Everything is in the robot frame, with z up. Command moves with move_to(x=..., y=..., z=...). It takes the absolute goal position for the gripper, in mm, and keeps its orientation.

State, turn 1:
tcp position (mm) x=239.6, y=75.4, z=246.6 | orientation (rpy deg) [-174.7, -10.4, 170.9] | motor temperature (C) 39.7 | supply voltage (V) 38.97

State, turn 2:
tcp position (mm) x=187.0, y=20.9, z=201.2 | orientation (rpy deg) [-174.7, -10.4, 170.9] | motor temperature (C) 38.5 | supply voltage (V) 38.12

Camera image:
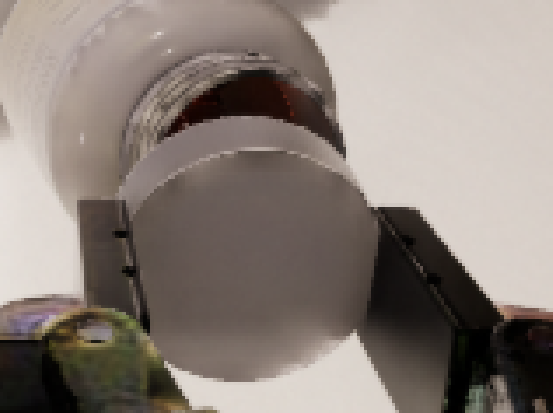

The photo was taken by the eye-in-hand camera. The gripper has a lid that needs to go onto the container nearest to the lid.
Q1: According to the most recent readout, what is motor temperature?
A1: 38.5 C
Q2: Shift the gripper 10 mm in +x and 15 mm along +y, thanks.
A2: move_to(x=197.0, y=35.9, z=201.2)
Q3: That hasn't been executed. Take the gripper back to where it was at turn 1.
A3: move_to(x=239.6, y=75.4, z=246.6)
